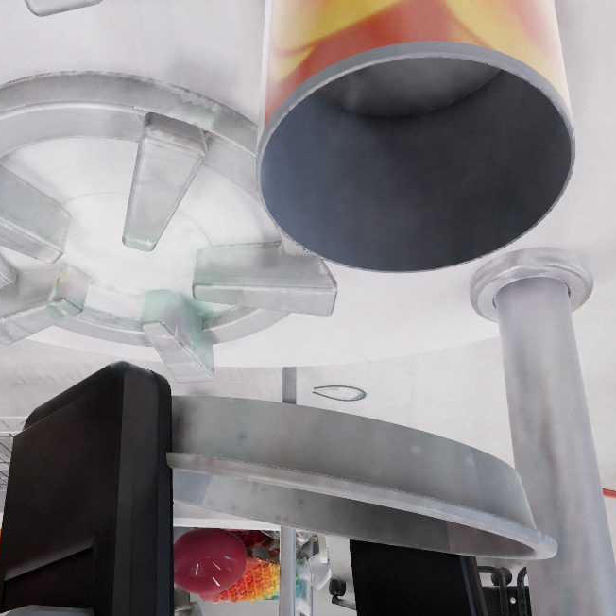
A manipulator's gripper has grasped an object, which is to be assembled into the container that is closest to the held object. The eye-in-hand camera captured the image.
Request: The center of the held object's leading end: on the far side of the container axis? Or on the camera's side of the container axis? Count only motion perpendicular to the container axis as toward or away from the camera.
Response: Camera's side
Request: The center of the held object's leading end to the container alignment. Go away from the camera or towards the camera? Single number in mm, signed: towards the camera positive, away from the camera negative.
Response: -15.3
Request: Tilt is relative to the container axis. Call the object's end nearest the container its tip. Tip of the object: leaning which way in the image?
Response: Right
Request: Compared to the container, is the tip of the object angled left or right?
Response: Right.
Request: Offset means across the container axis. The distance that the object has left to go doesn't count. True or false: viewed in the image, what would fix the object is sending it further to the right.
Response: True
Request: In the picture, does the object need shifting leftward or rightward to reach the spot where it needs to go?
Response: It needs shifting rightward.
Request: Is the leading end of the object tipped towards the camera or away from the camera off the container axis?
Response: Towards
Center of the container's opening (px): (409, 183)
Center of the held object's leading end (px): (317, 451)
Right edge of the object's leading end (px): (521, 484)
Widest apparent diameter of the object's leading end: 406 px
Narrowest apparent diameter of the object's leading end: 71 px
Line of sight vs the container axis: 48 degrees
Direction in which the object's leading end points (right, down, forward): [0.18, -0.94, 0.27]
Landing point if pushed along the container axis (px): (326, 131)
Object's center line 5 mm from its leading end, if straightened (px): (316, 484)
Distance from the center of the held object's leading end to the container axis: 22.0 mm
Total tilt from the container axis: 14 degrees
